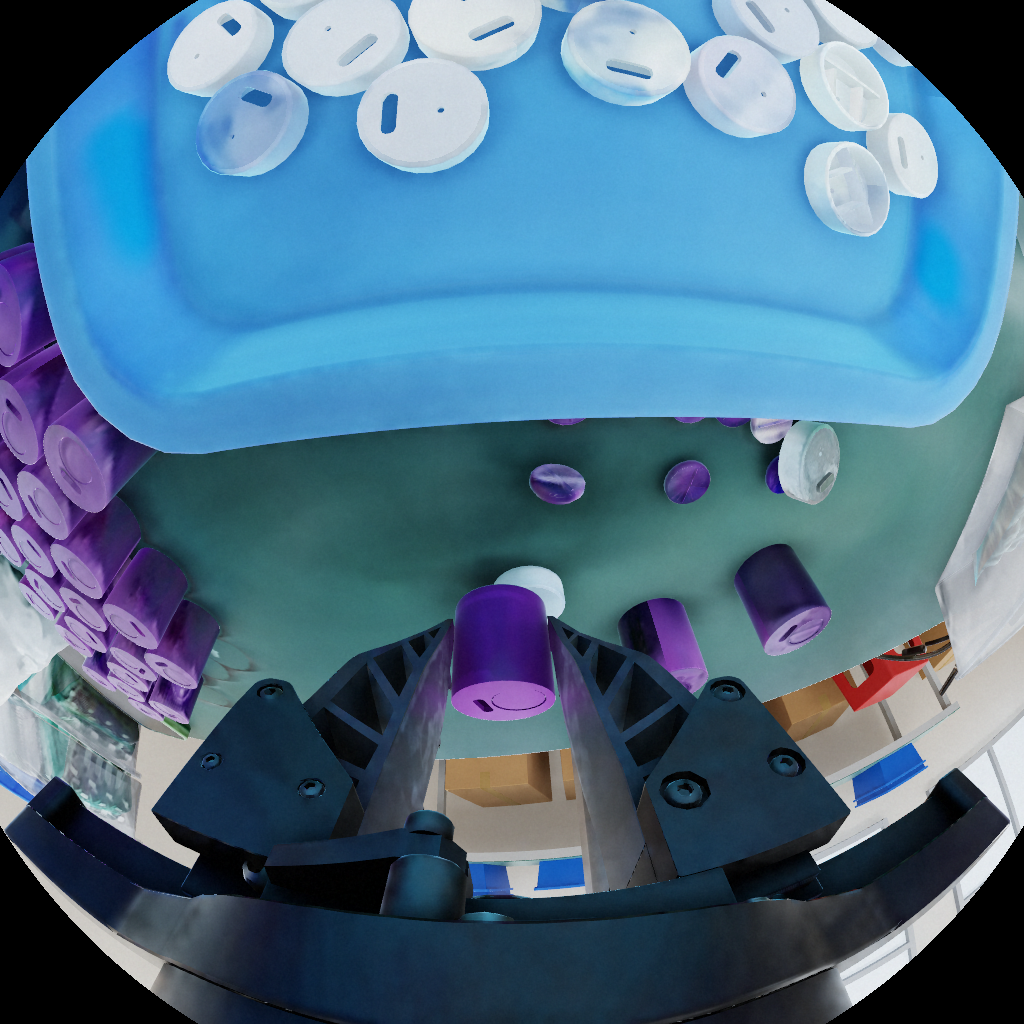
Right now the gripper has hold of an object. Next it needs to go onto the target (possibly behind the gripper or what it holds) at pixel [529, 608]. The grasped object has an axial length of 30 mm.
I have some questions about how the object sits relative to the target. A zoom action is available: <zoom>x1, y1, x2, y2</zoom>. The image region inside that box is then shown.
<zoom>360, 520, 590, 750</zoom>
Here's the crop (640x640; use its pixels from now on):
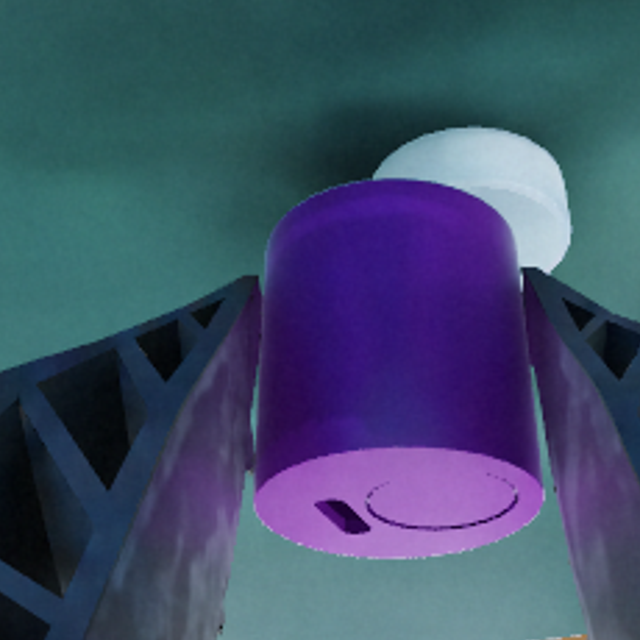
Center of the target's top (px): (470, 246)
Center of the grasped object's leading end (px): (391, 256)
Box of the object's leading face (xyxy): [266, 176, 515, 322]
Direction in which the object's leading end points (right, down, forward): [-0.04, -0.65, 0.76]
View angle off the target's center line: 52°
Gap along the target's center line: 3.1 mm
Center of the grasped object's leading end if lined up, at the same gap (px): (472, 268)
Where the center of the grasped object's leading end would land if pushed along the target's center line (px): (391, 233)
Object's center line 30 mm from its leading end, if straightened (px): (397, 505)
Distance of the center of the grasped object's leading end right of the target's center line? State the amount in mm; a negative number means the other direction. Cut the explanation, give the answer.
-8.8
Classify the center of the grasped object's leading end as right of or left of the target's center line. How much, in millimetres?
Left, 8.8 mm
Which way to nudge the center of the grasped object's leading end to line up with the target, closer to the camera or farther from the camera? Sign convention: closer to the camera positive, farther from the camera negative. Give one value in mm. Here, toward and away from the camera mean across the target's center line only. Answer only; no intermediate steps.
-3.0
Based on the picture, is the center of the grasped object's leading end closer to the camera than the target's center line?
Yes
